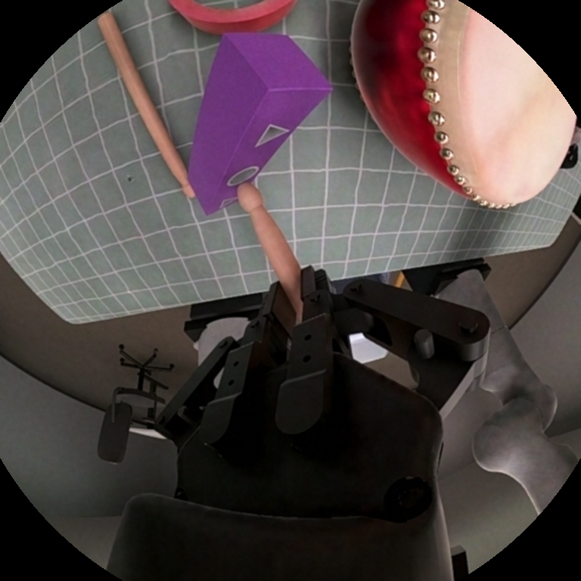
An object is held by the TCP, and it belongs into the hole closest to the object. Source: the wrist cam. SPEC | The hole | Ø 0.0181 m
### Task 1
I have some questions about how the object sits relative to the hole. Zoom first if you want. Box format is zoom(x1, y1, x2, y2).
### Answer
zoom(200, 160, 310, 270)
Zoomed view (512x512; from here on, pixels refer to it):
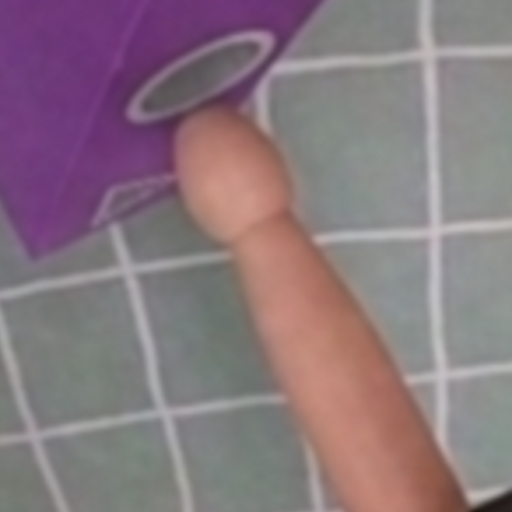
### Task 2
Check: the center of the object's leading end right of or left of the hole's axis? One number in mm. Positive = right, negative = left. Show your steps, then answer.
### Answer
Leading end at (198, 111), hole at (201, 77)
Gap along the axis ≈ 4.3 mm
Pushed straight in, it lands at (183, 86)
Its miss has a component of 19.3 px left
Scale that way ≈ 7.48 px/mm
Offset = 19.3 / 7.48 = 2.6 mm
Answer: -2.6
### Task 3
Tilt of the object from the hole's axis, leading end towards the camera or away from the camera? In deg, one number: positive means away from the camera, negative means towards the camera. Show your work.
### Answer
If it were straight, the object would be seen about 74° from end-on
It's seen about 69° from end-on
Its rear end leans 74 - 69 = 5° towards the camera, so its leading end points away from the camera
Answer: 5
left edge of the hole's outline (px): (141, 110)
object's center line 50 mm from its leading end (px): (369, 436)
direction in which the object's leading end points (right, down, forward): [-0.46, -0.88, -0.14]
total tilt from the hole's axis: 5 deg
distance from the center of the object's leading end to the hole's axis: 2.6 mm
